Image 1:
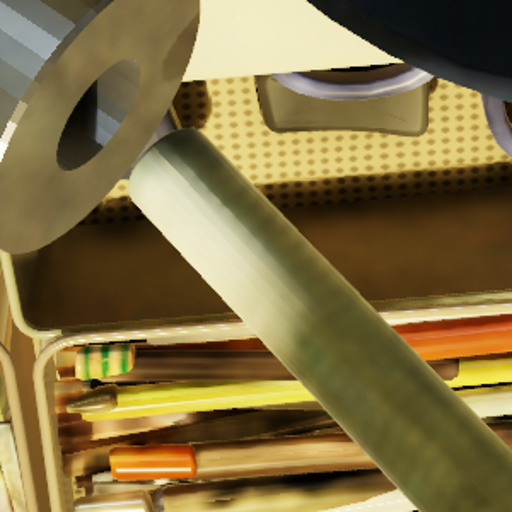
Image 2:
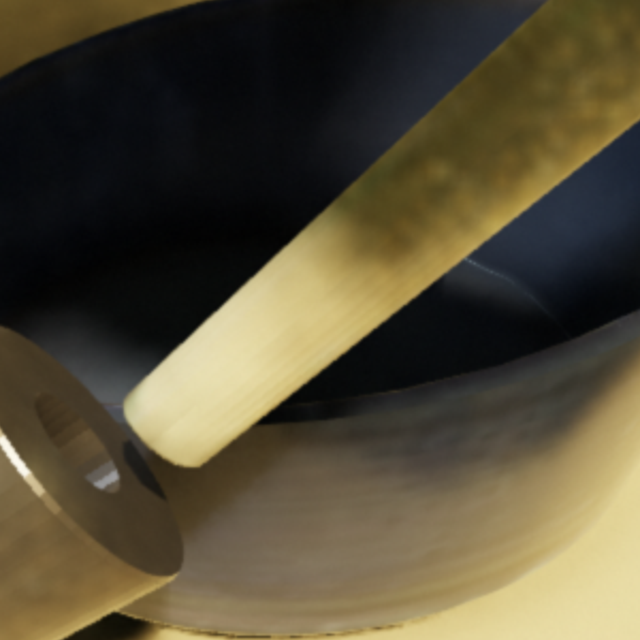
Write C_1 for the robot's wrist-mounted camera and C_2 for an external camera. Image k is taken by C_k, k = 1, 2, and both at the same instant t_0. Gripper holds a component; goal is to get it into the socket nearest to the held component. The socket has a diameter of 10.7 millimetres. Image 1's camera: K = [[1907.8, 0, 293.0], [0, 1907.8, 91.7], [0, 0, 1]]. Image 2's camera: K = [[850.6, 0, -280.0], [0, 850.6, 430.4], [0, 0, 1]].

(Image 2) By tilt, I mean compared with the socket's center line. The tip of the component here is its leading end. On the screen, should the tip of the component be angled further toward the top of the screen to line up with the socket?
Yes

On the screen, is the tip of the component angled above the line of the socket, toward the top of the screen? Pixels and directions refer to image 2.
No

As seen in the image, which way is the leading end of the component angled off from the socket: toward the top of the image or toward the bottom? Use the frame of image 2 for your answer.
bottom

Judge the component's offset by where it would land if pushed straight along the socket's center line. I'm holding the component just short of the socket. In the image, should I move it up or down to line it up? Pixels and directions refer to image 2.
up

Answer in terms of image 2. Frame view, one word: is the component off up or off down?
down

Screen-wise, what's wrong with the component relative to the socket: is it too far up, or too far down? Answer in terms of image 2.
It's too far down on the screen.

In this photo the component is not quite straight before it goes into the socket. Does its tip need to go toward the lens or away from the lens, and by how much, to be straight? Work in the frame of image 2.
Toward the lens, 13°
